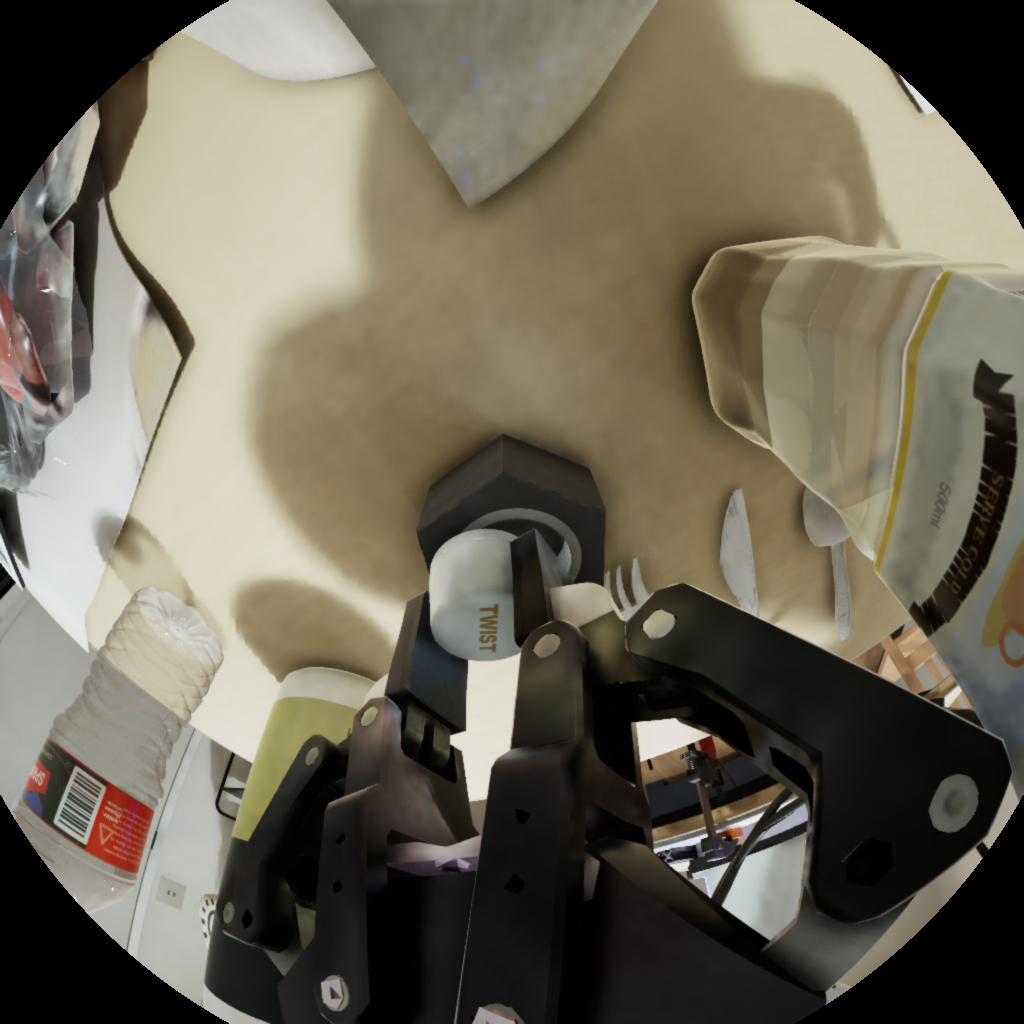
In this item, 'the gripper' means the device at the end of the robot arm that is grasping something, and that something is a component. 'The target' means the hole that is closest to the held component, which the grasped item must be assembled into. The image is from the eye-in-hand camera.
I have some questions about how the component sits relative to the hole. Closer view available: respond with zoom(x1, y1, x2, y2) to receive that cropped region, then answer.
zoom(350, 370, 650, 670)
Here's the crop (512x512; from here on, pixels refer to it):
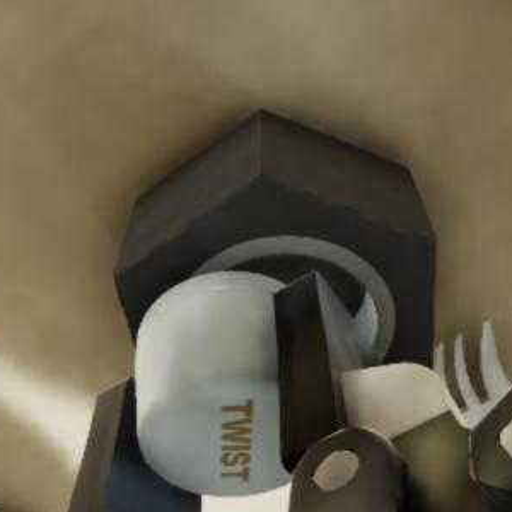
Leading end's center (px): [228, 346]
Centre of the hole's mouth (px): [283, 333]
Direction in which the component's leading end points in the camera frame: [-0.10, -0.56, 0.83]

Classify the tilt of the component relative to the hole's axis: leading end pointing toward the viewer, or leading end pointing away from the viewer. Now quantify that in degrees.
Toward, 1 deg

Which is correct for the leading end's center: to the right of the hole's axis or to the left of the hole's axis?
Left

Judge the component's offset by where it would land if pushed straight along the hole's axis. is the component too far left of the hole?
yes

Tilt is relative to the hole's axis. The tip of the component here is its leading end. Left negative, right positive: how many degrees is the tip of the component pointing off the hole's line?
-5°

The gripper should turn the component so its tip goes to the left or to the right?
So the tip goes to the right.

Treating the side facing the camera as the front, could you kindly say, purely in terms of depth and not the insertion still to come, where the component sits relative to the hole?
Behind it
